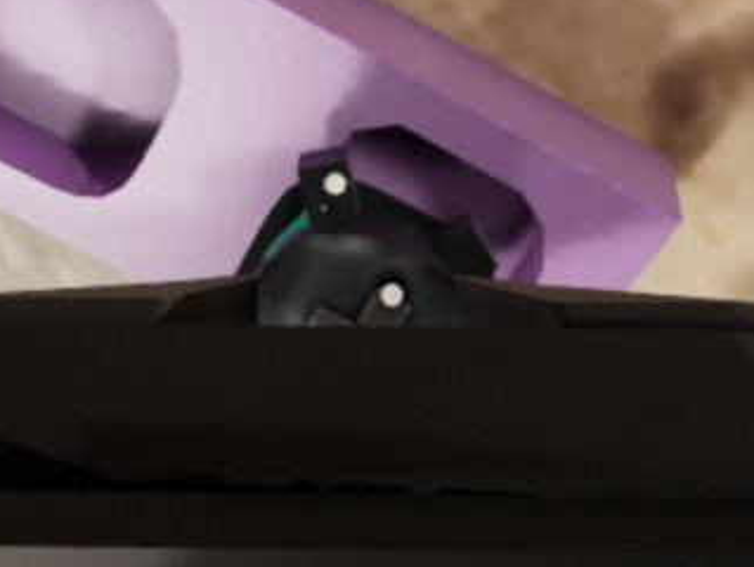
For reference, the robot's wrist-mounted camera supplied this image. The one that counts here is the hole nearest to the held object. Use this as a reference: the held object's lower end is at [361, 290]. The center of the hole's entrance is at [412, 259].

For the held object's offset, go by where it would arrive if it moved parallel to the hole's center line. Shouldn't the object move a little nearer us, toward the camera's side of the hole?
Yes

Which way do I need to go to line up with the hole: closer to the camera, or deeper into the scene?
Closer to the camera.

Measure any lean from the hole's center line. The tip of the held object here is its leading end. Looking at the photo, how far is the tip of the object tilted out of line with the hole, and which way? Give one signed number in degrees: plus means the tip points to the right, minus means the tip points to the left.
-5°

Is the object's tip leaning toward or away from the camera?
It's leaning away from the camera.

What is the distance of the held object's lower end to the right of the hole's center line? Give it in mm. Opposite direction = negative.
-7

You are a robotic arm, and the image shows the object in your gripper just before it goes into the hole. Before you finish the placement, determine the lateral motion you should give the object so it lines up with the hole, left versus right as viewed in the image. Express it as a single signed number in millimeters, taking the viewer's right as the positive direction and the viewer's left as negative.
+7 mm
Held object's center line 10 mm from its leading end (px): [362, 317]
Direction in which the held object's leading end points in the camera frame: [0.00, -0.24, 0.97]
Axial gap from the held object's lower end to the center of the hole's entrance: 9 mm
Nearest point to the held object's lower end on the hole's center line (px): [407, 291]
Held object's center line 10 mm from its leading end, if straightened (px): [353, 329]
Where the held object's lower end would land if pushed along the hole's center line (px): [368, 258]
